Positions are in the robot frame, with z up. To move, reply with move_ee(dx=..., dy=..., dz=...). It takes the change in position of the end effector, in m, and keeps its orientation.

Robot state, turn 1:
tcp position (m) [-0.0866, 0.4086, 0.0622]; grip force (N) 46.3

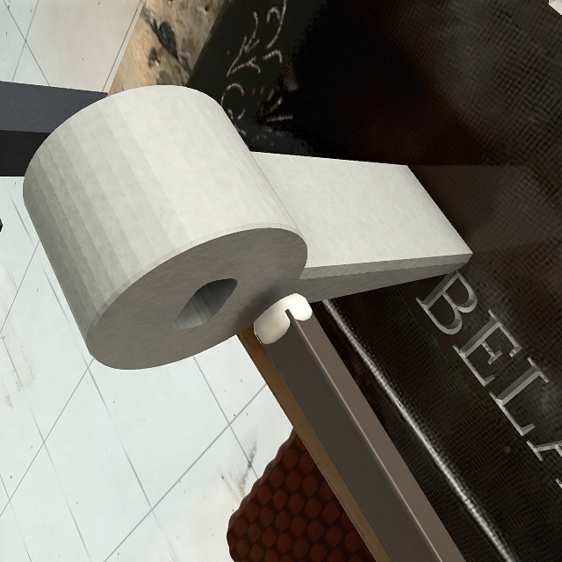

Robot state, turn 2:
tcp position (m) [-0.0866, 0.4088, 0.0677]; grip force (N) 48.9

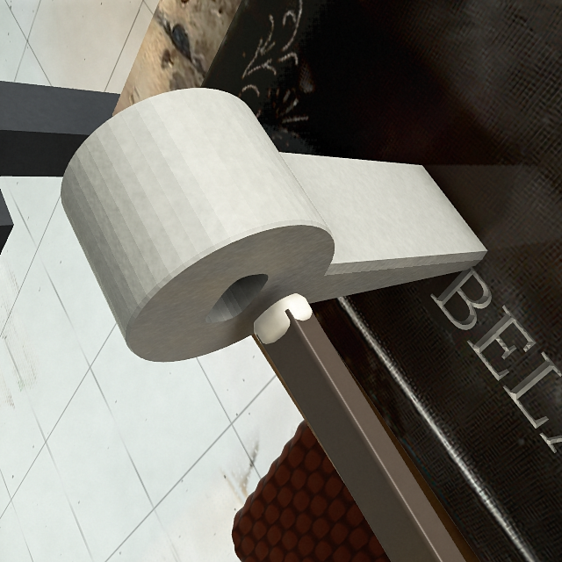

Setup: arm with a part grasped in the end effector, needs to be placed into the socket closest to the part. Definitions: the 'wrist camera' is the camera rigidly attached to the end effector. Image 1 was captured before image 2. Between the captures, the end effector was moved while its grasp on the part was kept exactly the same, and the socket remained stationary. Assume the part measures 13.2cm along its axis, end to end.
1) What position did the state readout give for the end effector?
[-0.0866, 0.4088, 0.0677]
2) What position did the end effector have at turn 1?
[-0.0866, 0.4086, 0.0622]
